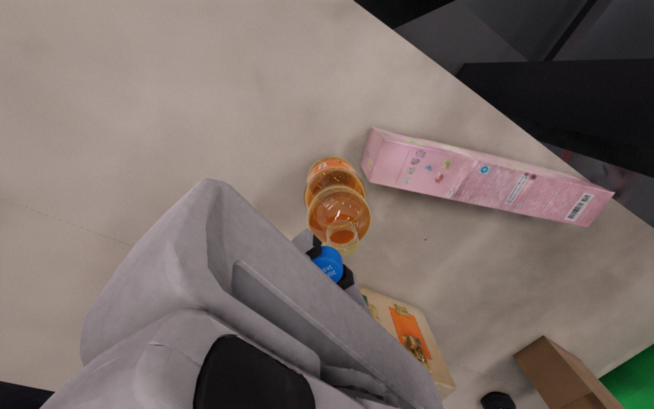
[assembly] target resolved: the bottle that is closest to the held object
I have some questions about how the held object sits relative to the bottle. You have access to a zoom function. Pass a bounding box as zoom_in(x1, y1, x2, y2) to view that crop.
zoom_in(250, 170, 370, 290)
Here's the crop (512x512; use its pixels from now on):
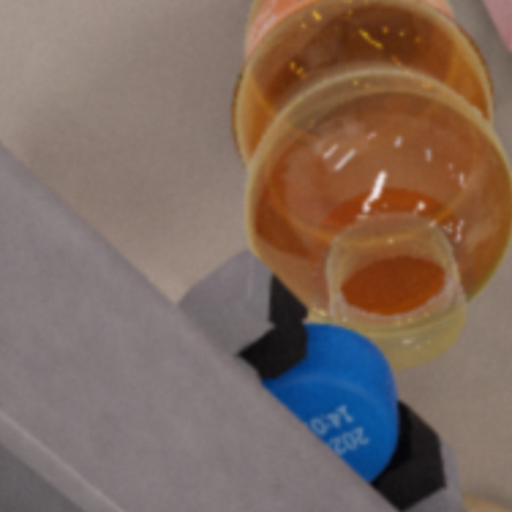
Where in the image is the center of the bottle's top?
[395, 296]
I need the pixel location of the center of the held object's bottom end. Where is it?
[314, 387]
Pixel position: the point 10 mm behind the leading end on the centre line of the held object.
[316, 424]
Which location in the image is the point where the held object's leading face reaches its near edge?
[305, 322]
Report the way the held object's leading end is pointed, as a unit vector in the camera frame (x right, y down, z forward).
[-0.03, -0.44, 0.90]
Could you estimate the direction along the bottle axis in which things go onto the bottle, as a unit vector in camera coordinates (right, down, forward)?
[-0.05, -0.45, 0.89]
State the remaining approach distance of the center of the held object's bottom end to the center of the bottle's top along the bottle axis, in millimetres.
21 mm
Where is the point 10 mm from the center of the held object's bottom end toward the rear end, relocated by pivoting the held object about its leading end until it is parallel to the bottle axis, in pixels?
[317, 424]
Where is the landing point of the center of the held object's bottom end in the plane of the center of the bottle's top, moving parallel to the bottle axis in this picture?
[310, 318]
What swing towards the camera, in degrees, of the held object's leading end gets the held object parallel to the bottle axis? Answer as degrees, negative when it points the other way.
0
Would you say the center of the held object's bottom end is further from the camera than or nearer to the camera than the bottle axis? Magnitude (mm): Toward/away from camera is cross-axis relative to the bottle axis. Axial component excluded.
3 mm further
